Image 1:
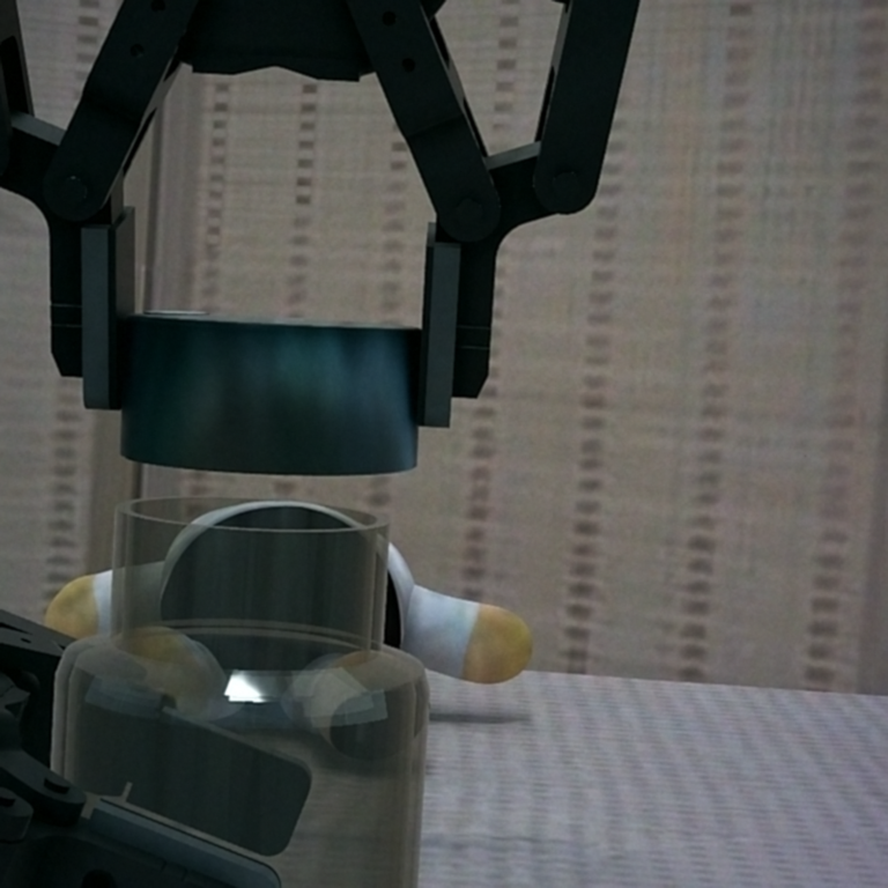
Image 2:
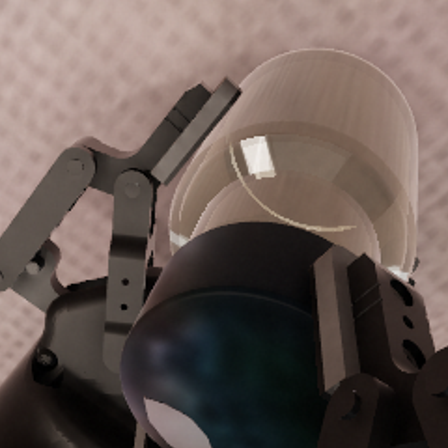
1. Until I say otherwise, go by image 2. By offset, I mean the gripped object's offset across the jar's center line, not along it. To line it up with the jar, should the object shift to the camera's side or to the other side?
the other side
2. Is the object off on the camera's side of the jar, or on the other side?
the camera's side
